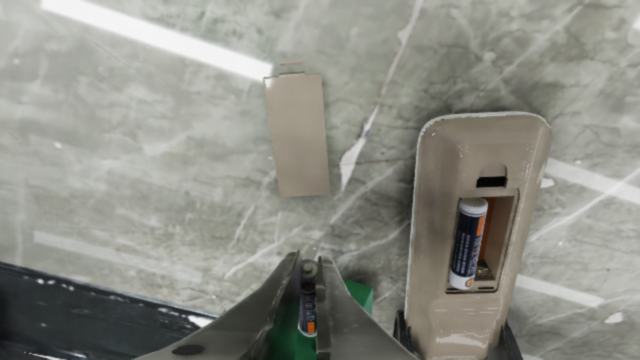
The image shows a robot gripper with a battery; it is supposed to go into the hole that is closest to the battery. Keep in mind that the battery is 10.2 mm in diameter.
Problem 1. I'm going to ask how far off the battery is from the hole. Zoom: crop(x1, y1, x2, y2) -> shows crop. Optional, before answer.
crop(260, 220, 400, 360)
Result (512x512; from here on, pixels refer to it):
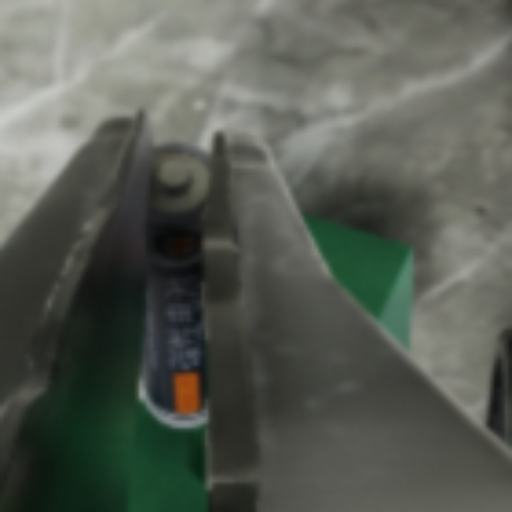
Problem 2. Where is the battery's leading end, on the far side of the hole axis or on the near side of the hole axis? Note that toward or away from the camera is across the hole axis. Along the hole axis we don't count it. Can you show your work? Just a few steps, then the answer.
Leading end at (185, 389), hole at (231, 449)
Gap along the axis ≈ 2.0 mm
Pushed straight in, it lands at (186, 400)
Its miss has a component of 52.2 px to the far side
Scale that way ≈ 7.09 px/mm
Offset = 52.2 / 7.09 = 7.4 mm
=> Far side
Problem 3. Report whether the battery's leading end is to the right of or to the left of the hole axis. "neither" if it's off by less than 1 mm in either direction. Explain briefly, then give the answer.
Leading end at (185, 389), hole at (231, 449)
Gap along the axis ≈ 2.0 mm
Pushed straight in, it lands at (186, 400)
Its miss has a component of 41.2 px left
Scale that way ≈ 8.37 px/mm
Offset = 41.2 / 8.37 = 4.9 mm
=> Left
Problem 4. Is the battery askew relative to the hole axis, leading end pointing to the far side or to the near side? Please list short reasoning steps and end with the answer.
If it were straight, the battery would be seen about 40° from end-on
It's seen about 27° from end-on
Its rear end leans 40 - 27 = 13° to the near side, so its leading end points to the far side
=> Far side
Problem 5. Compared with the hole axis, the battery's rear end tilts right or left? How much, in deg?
1° right
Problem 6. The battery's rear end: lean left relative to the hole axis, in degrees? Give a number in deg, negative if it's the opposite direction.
-1
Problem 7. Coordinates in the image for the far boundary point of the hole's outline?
(227, 410)
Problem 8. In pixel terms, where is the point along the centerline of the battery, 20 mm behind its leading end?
(180, 300)
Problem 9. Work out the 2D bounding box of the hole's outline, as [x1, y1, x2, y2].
[184, 410, 277, 490]
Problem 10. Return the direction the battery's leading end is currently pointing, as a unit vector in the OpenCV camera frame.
[0.01, 0.75, 0.66]
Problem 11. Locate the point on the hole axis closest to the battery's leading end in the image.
(230, 437)
